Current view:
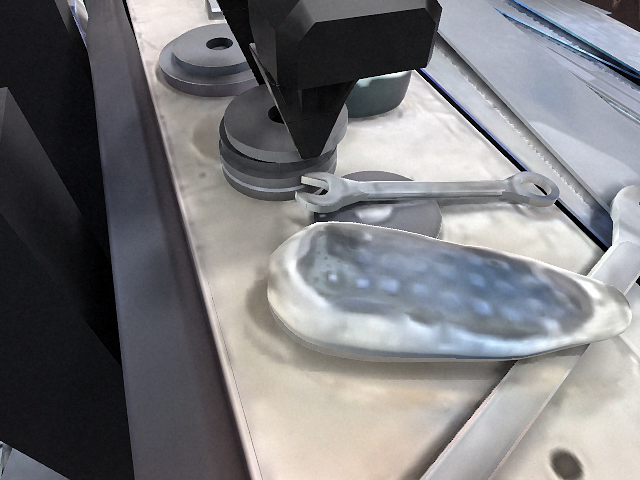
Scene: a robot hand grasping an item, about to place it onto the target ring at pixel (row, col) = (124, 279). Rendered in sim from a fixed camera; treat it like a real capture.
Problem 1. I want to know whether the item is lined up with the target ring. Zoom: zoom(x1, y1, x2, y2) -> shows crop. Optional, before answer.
zoom(130, 0, 410, 280)
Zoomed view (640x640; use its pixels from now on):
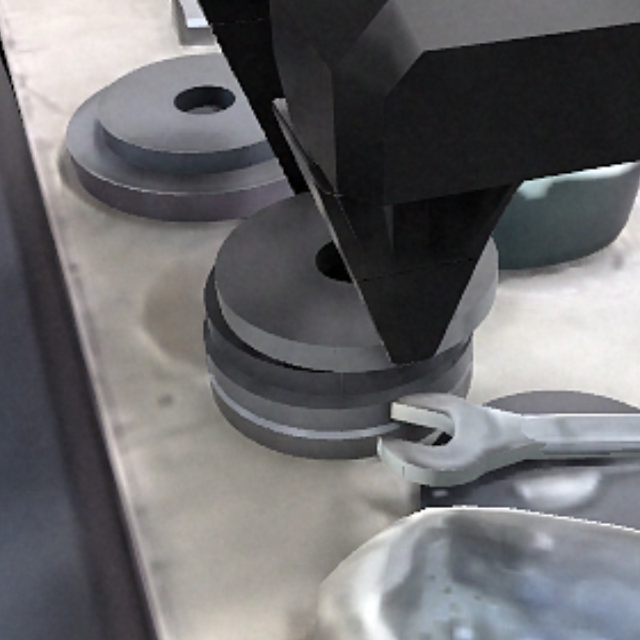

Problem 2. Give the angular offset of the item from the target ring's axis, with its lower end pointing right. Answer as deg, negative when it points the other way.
1

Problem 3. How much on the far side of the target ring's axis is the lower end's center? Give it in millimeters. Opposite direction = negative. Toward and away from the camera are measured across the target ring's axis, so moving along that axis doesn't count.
-4.2

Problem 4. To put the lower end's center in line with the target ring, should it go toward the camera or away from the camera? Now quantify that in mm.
away, 4.2 mm

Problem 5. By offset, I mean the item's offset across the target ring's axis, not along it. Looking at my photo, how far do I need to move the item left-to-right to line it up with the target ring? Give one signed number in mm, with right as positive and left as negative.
-4.7 mm

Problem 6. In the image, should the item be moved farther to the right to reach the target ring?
No

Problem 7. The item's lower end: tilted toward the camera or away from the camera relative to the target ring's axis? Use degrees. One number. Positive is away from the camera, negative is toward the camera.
0

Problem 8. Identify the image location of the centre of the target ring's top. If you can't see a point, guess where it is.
(341, 284)

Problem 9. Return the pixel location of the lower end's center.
(358, 283)

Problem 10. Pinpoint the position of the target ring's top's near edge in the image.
(346, 373)

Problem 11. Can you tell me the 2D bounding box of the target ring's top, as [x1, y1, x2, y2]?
[203, 211, 477, 372]

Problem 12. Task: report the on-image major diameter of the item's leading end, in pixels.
278 px

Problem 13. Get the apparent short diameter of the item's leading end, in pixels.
161 px

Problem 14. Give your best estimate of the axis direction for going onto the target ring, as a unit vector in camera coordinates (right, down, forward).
[0.00, 0.65, 0.76]

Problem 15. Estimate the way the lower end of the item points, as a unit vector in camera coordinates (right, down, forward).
[0.01, 0.65, 0.76]

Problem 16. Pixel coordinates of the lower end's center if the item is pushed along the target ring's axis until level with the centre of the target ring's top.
(359, 293)
